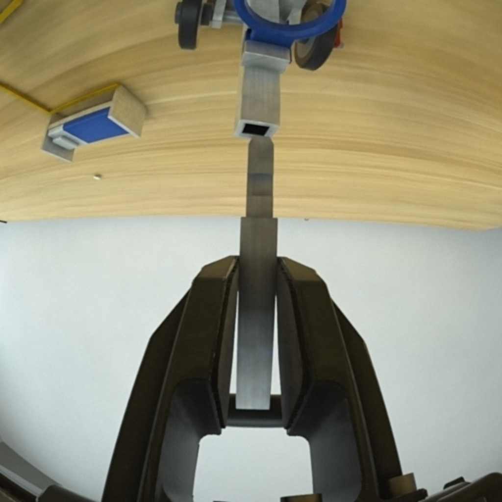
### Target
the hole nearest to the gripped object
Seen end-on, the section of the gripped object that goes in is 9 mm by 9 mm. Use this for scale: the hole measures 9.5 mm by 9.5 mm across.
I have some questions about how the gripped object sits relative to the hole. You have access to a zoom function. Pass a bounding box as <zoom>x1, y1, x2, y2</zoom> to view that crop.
<zoom>190, 70, 340, 220</zoom>
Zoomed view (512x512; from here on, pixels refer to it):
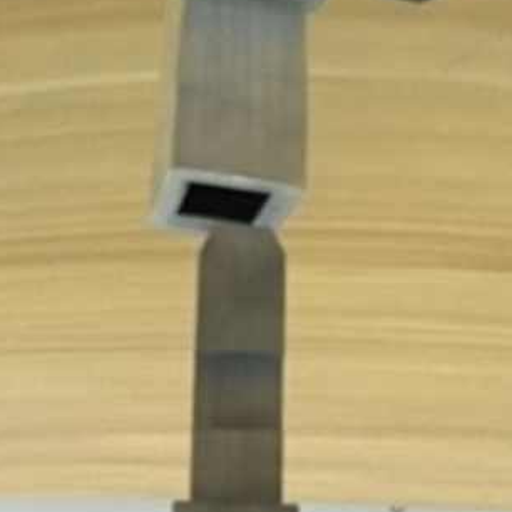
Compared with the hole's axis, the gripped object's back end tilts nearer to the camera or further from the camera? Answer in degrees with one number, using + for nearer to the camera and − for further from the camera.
0.2
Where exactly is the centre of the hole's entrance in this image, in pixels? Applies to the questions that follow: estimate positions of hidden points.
(223, 209)
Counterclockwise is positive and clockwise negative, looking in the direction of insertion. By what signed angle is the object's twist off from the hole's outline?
+13.1°
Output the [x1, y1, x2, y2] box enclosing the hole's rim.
[170, 182, 279, 234]
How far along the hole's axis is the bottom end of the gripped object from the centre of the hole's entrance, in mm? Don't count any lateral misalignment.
5 mm
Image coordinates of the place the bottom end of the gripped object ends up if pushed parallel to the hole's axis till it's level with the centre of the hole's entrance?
(242, 197)
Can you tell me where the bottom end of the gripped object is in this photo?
(241, 236)
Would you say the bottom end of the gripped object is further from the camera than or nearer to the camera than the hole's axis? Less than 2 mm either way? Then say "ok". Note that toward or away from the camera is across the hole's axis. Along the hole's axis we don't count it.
nearer
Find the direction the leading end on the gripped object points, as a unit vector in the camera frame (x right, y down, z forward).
[0.03, -1.00, 0.03]
